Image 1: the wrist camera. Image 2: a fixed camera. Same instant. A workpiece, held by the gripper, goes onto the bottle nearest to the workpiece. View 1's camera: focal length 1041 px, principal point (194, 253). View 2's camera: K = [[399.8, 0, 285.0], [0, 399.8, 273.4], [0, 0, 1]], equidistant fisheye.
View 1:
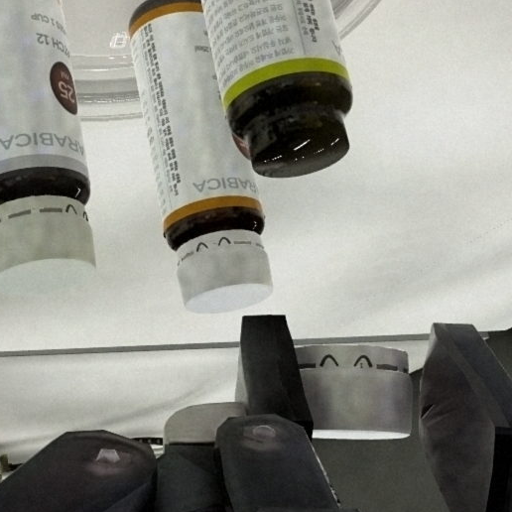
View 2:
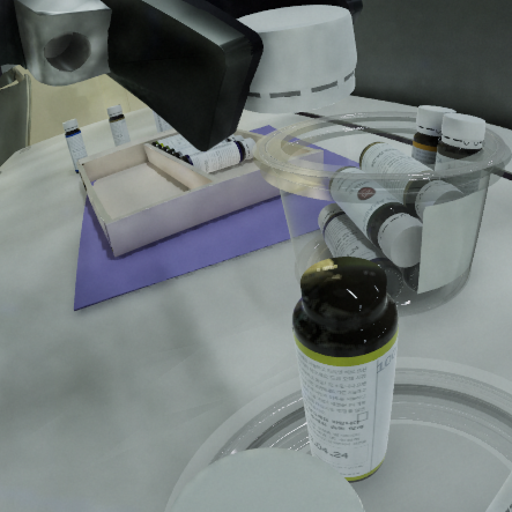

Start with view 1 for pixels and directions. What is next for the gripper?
Tilt the workpiece's tail end 13° right and 4° towards the camera, pivoting on its leading end. Shift the workpiece 6 mm away from the camera. Then guide it straight on.
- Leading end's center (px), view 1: (344, 352)
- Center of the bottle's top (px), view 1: (300, 156)
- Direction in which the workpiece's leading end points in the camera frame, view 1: [0.03, -0.97, 0.22]
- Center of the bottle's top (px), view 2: (343, 279)
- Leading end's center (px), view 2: (295, 90)
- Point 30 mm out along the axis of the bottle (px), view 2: (333, 137)
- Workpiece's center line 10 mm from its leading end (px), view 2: (287, 36)
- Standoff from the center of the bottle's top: 39 mm
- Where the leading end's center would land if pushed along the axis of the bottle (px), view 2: (316, 275)
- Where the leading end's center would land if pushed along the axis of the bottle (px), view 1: (296, 144)

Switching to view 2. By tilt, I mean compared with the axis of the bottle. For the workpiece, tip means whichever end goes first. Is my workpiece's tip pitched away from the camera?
Yes.

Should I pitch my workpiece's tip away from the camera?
No.
